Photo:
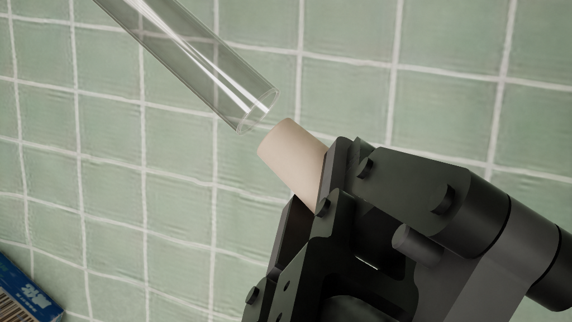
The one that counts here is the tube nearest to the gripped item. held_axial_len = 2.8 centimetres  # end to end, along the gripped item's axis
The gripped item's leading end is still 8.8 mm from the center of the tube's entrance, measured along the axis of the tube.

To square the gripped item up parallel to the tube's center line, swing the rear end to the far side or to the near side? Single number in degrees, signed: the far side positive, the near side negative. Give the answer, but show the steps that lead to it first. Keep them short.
If it were straight, the gripped item would be seen about 78° from end-on
It's seen about 77° from end-on
Its rear end leans 78 - 77 = 1° to the near side, so its leading end points to the far side
Answer: 1

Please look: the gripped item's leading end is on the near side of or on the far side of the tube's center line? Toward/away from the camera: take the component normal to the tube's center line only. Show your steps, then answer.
Leading end at (272,135), tube at (260,113)
Gap along the axis ≈ 8.8 mm
Pushed straight in, it lands at (252,117)
Its miss has a component of 3.1 px to the near side
Scale that way ≈ 0.78 px/mm
Offset = 3.1 / 0.78 = 4.0 mm
Answer: Near side

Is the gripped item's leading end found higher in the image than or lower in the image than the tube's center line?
Lower

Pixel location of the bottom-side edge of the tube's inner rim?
(242,133)

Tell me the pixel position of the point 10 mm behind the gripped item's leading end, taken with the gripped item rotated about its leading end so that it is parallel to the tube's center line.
(296,156)

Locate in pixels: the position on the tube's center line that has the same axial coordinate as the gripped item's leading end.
(280,131)
